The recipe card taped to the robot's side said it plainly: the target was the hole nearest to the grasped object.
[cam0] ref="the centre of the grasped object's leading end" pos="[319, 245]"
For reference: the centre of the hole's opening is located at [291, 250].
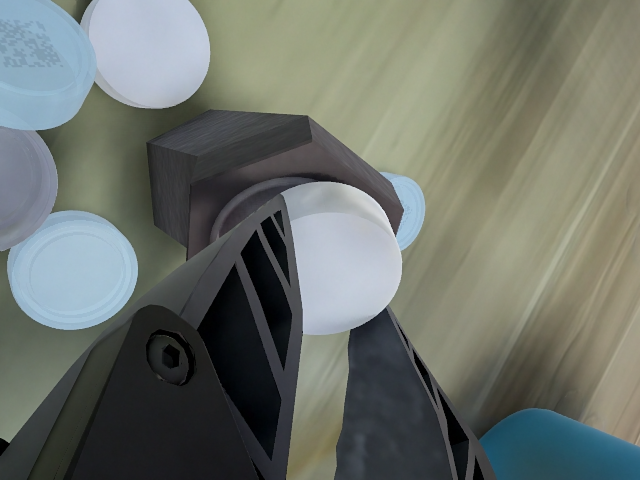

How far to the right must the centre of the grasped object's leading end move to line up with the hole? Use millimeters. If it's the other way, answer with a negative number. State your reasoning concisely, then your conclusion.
Leading end at [319, 245], hole at [291, 250]
Gap along the axis ≈ 4.5 mm
Pushed straight in, it lands at [318, 234]
Its miss has a component of 27.9 px to the right
Scale that way ≈ 4.3 px/mm
Offset = 27.9 / 4.3 = 6.5 mm
=> -6.5

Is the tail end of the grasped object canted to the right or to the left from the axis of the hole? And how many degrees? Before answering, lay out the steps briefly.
Leading end at [319, 245]
10 mm back along its center line: [324, 273]
If it were straight, that would be at [324, 272]
The difference has a component of 0.8 px to the right
At about 4.85 px/mm, that's 0.8 / 4.85 = 0.2 mm
Its tail end leans asin(0.2 / 10) = 1° that way, so its leading end points to the left
=> Right, 1°

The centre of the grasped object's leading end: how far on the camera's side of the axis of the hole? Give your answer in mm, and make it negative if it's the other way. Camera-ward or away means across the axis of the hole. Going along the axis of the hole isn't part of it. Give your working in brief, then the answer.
Leading end at [319, 245], hole at [291, 250]
Gap along the axis ≈ 4.5 mm
Pushed straight in, it lands at [318, 234]
Its miss has a component of 12.4 px nearer to the camera
Scale that way ≈ 3.58 px/mm
Offset = 12.4 / 3.58 = 3.5 mm
=> 3.5
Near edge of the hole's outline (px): [283, 183]
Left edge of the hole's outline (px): [217, 258]
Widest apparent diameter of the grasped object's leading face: 146 px
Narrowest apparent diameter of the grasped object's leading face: 119 px
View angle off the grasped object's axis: 35°
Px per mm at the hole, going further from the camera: 3.5
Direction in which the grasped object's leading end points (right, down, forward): [-0.10, -0.56, 0.82]
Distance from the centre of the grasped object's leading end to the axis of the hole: 7.4 mm
